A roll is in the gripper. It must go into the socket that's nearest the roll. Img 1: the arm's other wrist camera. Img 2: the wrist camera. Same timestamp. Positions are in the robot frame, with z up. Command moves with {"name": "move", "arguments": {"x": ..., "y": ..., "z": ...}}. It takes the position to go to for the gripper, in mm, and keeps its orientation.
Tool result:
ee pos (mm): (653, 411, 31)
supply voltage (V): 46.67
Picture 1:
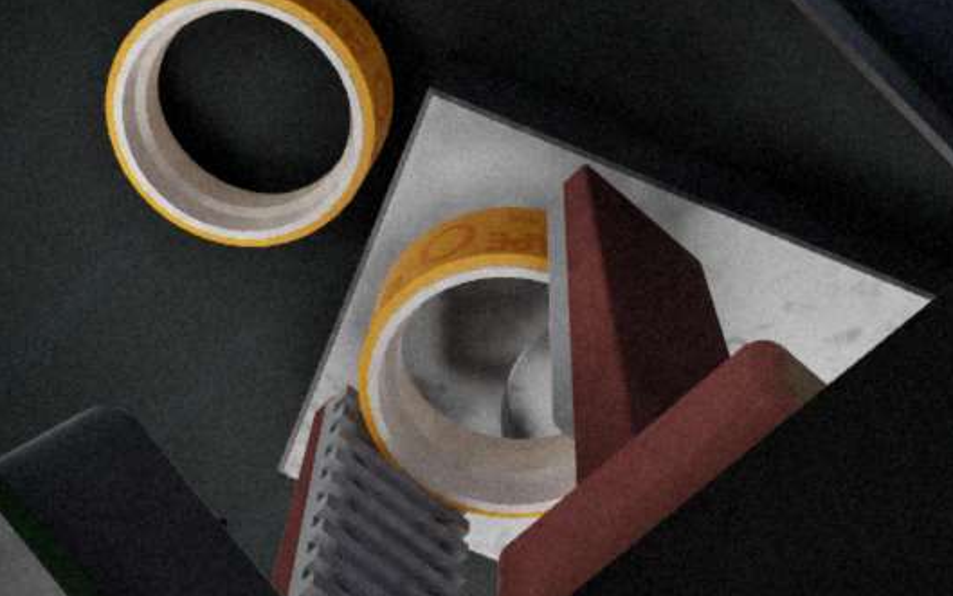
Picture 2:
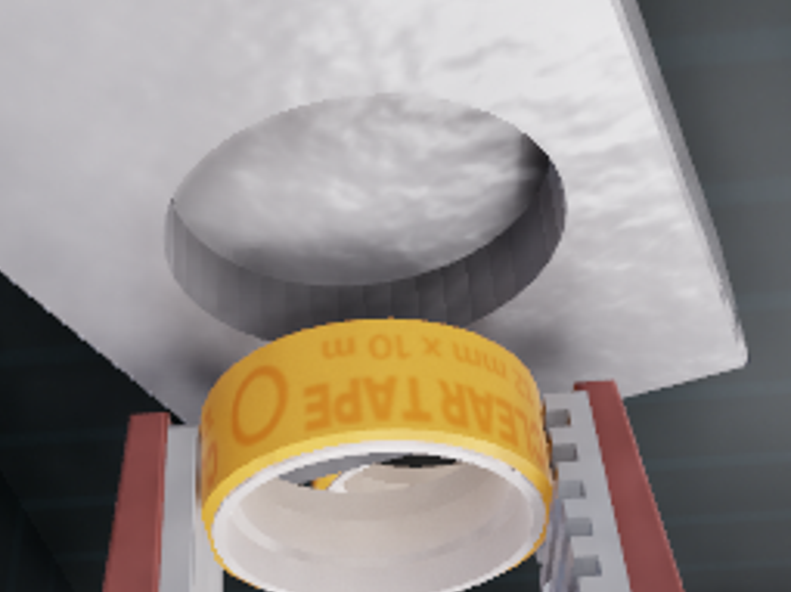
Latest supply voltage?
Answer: 46.67 V

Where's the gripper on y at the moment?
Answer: 411
